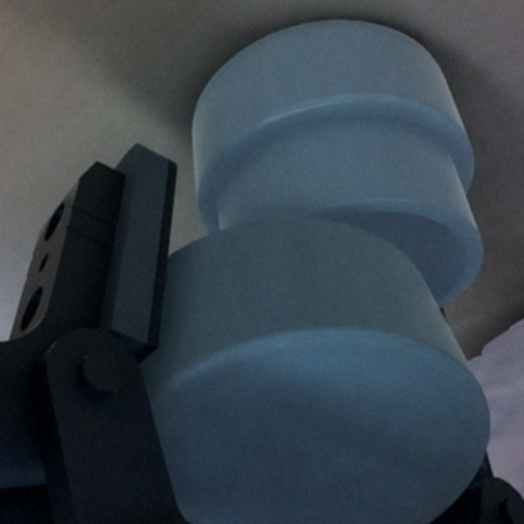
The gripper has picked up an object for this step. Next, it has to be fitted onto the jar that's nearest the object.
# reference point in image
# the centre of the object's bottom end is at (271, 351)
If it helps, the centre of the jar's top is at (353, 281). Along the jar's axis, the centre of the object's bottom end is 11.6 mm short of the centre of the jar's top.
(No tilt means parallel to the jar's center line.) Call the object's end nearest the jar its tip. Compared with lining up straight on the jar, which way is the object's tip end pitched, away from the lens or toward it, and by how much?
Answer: Away from the lens, 16°
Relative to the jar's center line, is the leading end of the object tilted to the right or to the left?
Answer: left
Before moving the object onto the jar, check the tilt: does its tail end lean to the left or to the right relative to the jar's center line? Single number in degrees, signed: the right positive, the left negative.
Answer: 6
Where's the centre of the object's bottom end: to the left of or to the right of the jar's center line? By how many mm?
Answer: left, 15.4 mm
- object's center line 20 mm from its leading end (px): (297, 455)
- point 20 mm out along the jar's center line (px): (378, 390)
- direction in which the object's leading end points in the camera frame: [-0.12, -0.57, 0.81]
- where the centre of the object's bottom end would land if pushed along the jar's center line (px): (263, 289)
